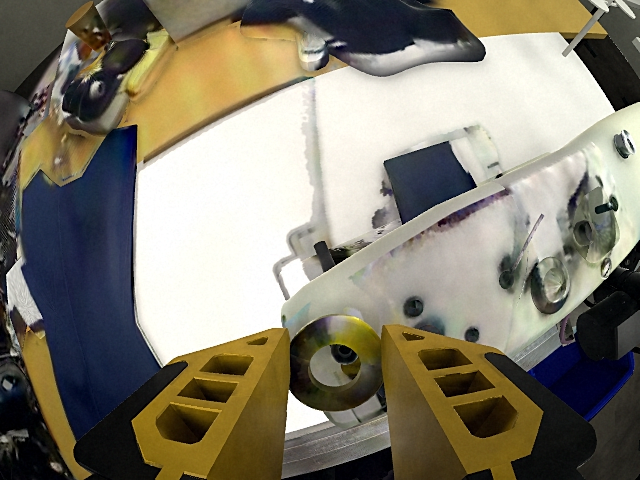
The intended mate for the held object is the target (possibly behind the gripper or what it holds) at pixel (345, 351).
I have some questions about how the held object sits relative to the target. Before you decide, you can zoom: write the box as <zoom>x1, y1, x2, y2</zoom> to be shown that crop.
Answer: <zoom>260, 270, 420, 430</zoom>
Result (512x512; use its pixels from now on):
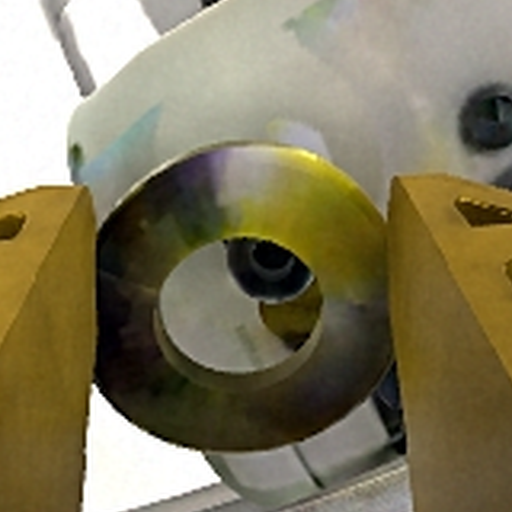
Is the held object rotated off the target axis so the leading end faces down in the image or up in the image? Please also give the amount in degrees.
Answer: Up, 4.8 degrees
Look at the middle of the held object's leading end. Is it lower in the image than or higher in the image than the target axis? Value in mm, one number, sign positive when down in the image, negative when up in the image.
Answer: 2
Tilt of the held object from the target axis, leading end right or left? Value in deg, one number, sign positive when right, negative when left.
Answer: -0.6
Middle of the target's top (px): [273, 260]
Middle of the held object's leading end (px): [237, 298]
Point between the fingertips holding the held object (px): [241, 222]
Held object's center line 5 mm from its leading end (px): [236, 315]
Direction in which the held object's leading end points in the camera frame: [0.05, 0.06, 1.00]
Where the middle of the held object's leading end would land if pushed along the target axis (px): [238, 272]
